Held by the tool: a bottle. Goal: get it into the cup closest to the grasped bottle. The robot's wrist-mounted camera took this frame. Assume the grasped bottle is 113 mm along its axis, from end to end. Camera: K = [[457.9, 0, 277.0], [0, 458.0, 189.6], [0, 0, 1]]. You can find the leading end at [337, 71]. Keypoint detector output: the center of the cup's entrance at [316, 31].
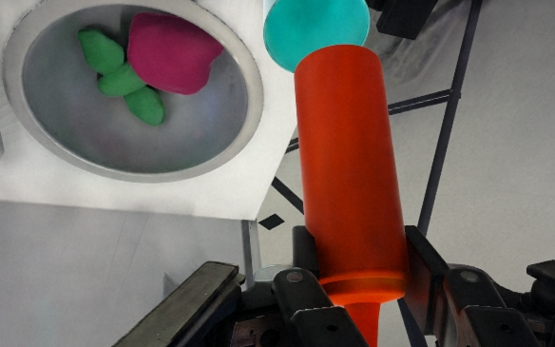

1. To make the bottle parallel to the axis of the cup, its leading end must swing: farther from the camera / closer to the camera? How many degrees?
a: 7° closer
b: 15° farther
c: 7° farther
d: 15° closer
b
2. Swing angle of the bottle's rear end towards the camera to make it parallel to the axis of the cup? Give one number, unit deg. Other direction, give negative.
15
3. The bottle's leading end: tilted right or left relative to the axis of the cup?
right
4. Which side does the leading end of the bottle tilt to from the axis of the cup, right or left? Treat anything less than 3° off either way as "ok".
right
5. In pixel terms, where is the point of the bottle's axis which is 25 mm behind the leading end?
[342, 124]
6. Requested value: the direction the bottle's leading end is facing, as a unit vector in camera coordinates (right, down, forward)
[-0.04, -0.93, 0.36]
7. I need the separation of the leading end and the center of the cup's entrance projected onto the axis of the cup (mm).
29.6
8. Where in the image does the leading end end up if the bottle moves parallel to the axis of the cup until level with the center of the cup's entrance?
[324, 30]
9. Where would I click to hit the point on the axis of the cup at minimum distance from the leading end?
[328, 72]
